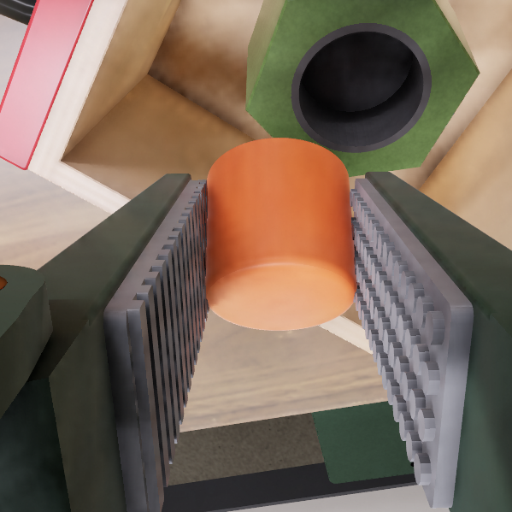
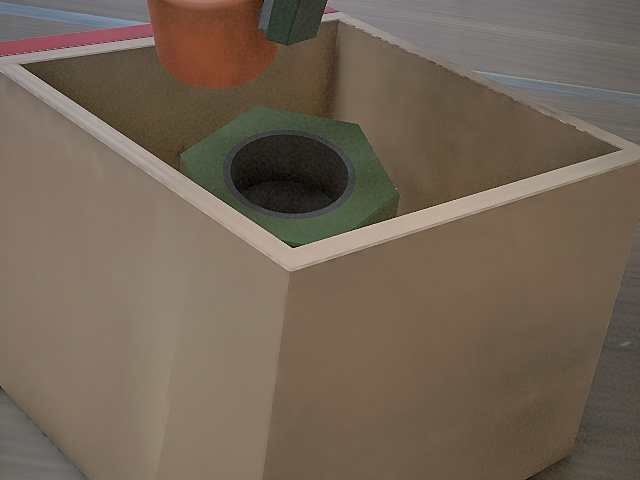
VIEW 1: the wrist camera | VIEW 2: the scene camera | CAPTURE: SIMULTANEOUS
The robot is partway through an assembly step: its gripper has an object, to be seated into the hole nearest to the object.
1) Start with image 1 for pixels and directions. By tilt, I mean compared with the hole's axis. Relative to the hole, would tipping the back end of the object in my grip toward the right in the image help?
Yes

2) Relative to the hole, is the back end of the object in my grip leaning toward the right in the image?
No

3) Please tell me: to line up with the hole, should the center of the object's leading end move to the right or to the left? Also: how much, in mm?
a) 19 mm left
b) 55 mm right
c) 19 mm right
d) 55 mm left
c

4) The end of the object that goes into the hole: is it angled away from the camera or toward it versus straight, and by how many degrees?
Toward the camera, 16°

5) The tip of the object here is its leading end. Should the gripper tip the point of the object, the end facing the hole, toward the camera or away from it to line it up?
Away from it
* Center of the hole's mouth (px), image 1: (360, 93)
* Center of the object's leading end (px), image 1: (278, 185)
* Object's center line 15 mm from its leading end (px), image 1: (279, 252)
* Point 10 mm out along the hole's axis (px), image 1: (365, 118)
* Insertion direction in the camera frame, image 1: [-0.03, -0.77, 0.64]
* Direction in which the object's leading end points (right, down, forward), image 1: [-0.03, -0.91, 0.41]
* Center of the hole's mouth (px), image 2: (289, 172)
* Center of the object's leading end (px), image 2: (217, 39)
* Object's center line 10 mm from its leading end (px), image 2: (214, 8)
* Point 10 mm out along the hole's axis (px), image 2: (292, 140)
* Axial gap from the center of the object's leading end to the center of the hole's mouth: 32 mm
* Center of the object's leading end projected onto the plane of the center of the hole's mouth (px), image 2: (214, 151)
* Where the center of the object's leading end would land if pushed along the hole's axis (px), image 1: (276, 95)

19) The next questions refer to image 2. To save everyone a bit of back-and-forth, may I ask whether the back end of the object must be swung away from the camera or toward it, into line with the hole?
Away

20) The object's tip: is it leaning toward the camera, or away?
away
